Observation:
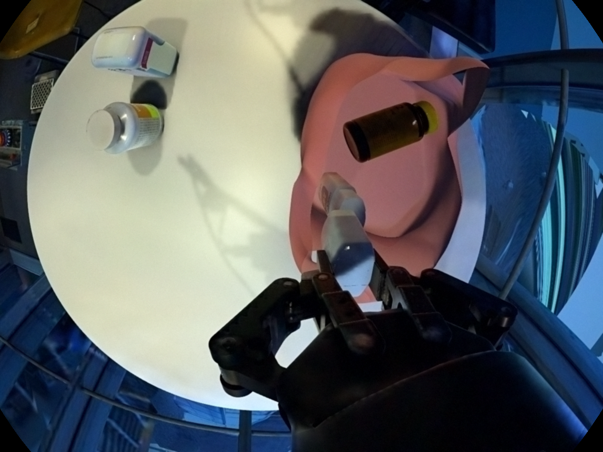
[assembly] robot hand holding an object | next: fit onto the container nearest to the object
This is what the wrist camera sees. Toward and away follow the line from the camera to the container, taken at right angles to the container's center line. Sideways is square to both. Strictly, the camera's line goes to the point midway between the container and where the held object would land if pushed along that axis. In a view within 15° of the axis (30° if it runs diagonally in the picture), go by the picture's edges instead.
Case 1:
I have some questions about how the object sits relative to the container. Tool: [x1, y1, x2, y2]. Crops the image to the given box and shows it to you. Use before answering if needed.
[280, 140, 420, 280]
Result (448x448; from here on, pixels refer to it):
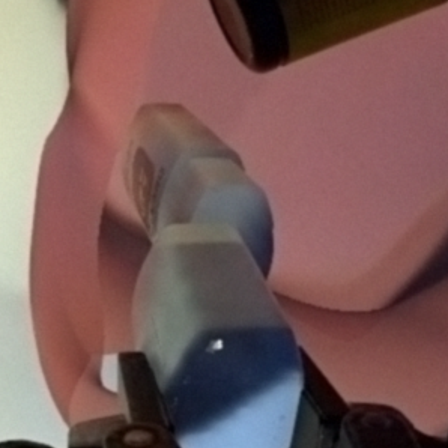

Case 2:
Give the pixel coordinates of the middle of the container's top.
[228, 256]

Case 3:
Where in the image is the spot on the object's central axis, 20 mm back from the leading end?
[207, 355]

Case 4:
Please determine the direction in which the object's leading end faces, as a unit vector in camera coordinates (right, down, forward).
[-0.04, -0.49, 0.87]

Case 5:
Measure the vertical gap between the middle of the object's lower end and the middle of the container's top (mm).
21.2

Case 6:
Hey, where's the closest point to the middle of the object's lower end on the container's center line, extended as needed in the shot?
[251, 289]

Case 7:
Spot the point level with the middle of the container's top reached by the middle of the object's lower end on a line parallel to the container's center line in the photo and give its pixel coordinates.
[173, 272]

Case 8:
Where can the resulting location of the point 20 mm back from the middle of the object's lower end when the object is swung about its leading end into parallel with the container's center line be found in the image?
[211, 347]

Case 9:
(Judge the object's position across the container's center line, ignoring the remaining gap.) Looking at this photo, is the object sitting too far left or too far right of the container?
It's sitting too far left.

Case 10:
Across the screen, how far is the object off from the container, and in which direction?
14.9 mm to the left

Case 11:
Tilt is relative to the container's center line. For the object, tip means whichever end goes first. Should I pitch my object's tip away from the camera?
Yes.

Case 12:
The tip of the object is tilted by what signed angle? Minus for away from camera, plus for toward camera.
+3°

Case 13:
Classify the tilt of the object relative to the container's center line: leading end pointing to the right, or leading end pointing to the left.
Right

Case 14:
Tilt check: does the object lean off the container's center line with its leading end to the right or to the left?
Right
